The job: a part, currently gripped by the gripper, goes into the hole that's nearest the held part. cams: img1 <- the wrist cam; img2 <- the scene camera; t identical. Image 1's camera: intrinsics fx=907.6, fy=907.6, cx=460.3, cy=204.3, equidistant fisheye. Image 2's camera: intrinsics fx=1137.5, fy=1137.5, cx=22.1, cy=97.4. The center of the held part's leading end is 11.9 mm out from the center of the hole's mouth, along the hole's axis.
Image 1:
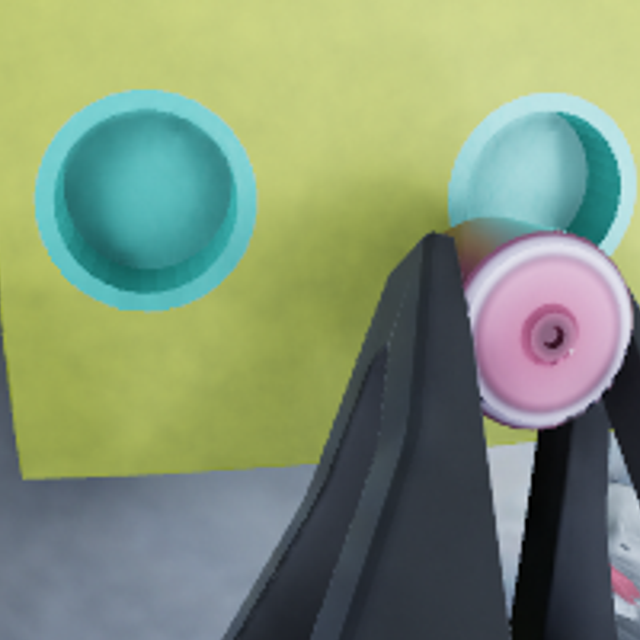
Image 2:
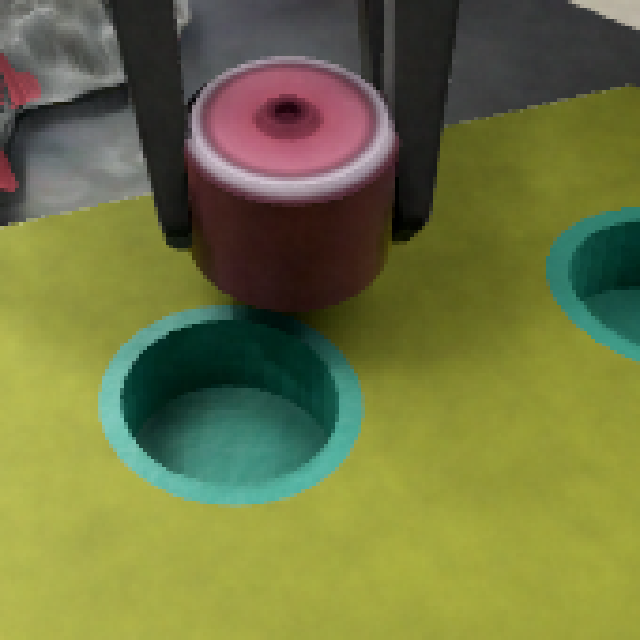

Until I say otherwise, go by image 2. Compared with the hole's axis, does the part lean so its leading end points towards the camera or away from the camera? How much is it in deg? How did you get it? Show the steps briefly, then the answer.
Leading end at (286, 233)
20 mm back along its center line: (287, 117)
If it were straight, that would be at (284, 103)
The difference has a component of 12.4 px towards the camera
At about 4.73 px/mm, that's 12.4 / 4.73 = 2.6 mm
Its tail end leans asin(2.6 / 20) = 7° that way, so its leading end points away from the camera
Answer: Away, 7°
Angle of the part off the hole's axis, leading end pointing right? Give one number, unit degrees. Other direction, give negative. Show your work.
Leading end at (286, 233)
20 mm back along its center line: (287, 117)
If it were straight, that would be at (284, 103)
The difference has a component of 1.6 px right
At about 8.65 px/mm, that's 1.6 / 8.65 = 0.2 mm
Its tail end leans asin(0.2 / 20) = 1° that way, so its leading end points left
Answer: -1
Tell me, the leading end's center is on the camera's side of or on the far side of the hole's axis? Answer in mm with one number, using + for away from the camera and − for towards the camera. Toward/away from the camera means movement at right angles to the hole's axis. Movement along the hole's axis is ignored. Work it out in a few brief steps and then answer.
Image 2: leading end at (286, 233), hole at (228, 396)
Image 1: leading end at (489, 305), hole at (546, 195)
Let g be the gap along the axis, d the offset away from image 2's camera, and s the offset to the right in image 2
s ≈ 8.0 mm
In image 2 it looks 20.2 mm out along the axis: 0.67 g + 0.74 d - 0.03 s = 20.2
In image 1 it looks 17.6 mm across the axis (down is positive): 0.99 d + 0.12 s = 17.6
Solving: g = 11.9 mm, d = 16.8 mm
Answer: 16.8
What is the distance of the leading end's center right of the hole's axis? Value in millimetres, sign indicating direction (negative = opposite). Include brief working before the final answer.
Leading end at (286, 233), hole at (228, 396)
Gap along the axis ≈ 11.9 mm
Pushed straight in, it lands at (288, 301)
Its miss has a component of 63.1 px right
Scale that way ≈ 7.91 px/mm
Offset = 63.1 / 7.91 = 8.0 mm
Answer: 8.0
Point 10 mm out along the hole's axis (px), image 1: (573, 209)
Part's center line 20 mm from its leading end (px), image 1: (549, 335)
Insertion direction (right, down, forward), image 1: [-0.31, -0.21, 0.93]
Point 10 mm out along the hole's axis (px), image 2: (224, 337)
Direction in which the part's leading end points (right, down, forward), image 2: [0.14, 0.76, 0.64]
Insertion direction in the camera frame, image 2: [0.14, 0.83, 0.53]
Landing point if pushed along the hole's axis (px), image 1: (463, 280)
